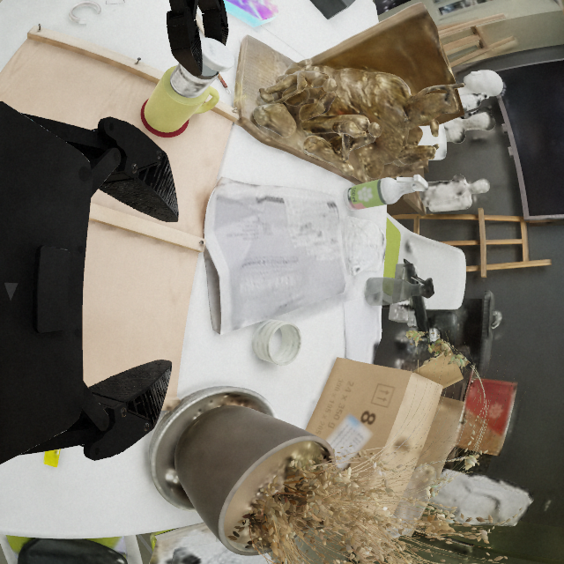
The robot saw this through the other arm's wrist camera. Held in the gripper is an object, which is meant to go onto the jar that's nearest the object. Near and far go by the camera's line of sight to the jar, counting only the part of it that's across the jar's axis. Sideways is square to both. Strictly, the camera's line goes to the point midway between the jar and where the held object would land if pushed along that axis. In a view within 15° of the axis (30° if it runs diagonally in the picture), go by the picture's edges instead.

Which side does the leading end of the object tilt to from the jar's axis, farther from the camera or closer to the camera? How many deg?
closer, 12 deg
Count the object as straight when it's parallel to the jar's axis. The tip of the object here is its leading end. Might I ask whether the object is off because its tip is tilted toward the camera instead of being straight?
Yes
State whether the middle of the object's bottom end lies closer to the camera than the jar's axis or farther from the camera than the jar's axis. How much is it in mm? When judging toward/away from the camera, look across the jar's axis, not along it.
farther, 4 mm
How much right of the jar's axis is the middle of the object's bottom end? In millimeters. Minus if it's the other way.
4
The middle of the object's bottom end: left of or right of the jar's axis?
right
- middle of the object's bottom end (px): [212, 56]
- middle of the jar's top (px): [204, 62]
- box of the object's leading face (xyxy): [194, 42, 230, 72]
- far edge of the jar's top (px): [212, 53]
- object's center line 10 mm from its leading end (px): [217, 52]
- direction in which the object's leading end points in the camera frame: [-0.72, 0.18, 0.67]
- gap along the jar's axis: 14 mm
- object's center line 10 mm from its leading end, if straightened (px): [216, 52]
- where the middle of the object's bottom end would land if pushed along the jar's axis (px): [207, 62]
